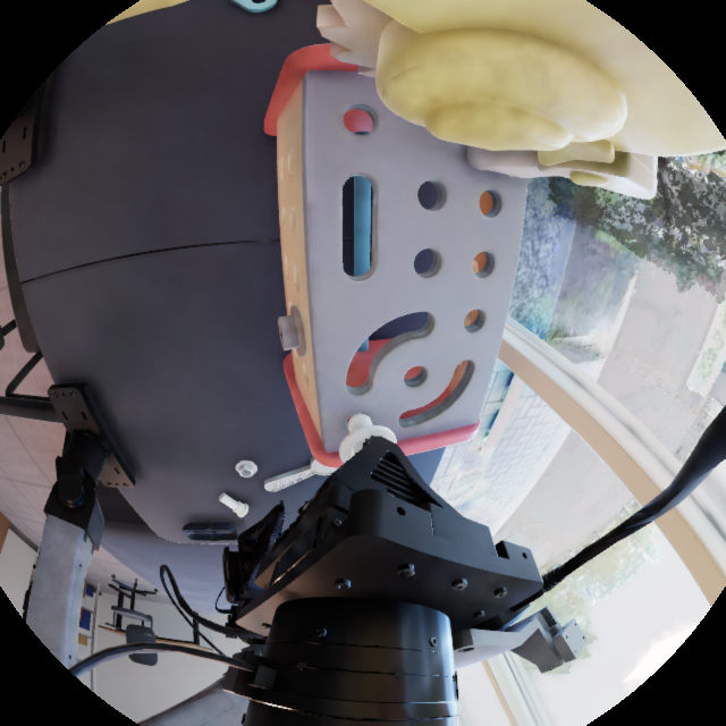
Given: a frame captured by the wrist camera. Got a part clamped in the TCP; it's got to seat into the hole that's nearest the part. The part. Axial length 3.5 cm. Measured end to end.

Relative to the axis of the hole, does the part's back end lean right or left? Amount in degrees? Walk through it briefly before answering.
Leading end at (358, 421)
10 mm back along its center line: (362, 431)
If it were straight, that would be at (362, 431)
The difference has a component of 0.0 px left
At about 1.63 px/mm, that's 0.0 / 1.63 = 0.0 mm
Its back end leans asin(0.0 / 10) = 0° that way
So: 0°
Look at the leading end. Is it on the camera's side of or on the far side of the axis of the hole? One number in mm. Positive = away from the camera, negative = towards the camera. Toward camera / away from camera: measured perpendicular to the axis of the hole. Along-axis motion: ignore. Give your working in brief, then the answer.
Leading end at (358, 421), hole at (358, 422)
Gap along the axis ≈ 0.6 mm
Pushed straight in, it lands at (358, 420)
Its miss has a component of 2.0 px towards the camera
Scale that way ≈ 1.09 px/mm
Offset = 2.0 / 1.09 = 1.8 mm
So: -1.8
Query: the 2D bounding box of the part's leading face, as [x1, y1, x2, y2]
[348, 412, 368, 428]
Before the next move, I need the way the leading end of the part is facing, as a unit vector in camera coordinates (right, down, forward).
[-0.24, -0.51, 0.83]
